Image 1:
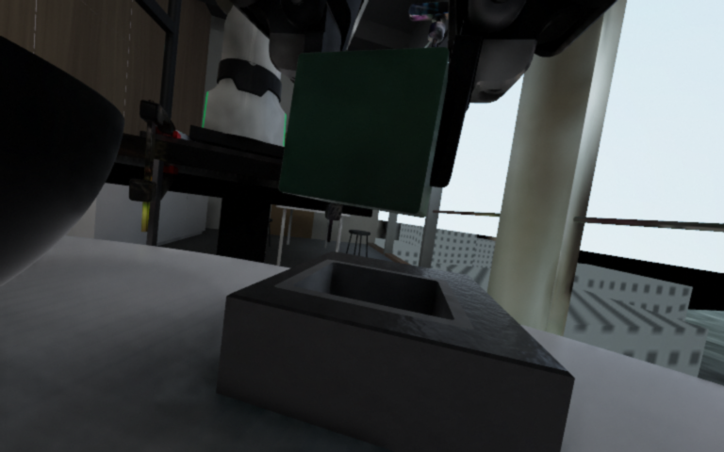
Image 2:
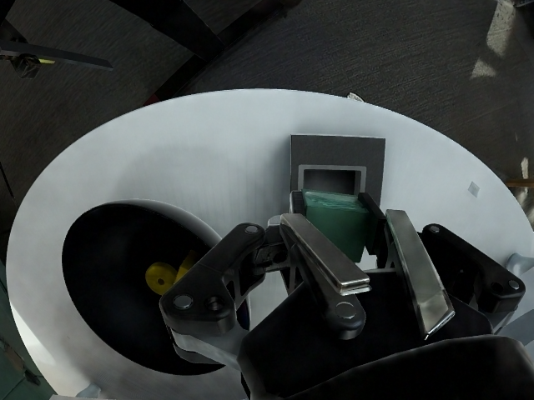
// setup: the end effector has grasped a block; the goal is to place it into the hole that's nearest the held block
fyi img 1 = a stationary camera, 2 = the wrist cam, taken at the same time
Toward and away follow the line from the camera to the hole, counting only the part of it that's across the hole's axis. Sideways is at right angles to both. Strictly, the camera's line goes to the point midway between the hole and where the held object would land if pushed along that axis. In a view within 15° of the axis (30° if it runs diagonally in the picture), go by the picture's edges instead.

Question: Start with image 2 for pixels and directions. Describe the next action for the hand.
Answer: Twist the block 7° counterclockwise, as seen from its tail end. Shift the block 10.1 mm right and 2.9 mm closer to the camera. Then slide it straight in.
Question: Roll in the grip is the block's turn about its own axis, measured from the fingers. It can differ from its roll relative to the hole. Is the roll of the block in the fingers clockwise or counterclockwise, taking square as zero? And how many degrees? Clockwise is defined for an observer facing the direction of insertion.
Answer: 6° clockwise
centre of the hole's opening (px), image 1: (377, 283)
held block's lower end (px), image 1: (360, 206)
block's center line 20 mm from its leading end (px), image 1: (372, 139)
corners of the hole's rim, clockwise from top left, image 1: (291, 285), (333, 261), (437, 281), (455, 320)
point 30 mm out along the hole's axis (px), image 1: (390, 192)
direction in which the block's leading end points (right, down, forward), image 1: [-0.17, 0.98, 0.06]
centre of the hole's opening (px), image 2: (331, 194)
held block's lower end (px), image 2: (325, 214)
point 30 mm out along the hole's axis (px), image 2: (338, 206)
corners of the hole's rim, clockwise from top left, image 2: (303, 169), (361, 170), (357, 217), (302, 217)
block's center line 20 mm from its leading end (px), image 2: (330, 225)
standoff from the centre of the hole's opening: 24.0 mm
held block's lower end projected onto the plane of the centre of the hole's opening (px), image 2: (321, 203)
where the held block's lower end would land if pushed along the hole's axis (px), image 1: (349, 284)
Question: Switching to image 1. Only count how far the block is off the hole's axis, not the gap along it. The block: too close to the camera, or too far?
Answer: Too close
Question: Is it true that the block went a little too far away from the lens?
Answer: No
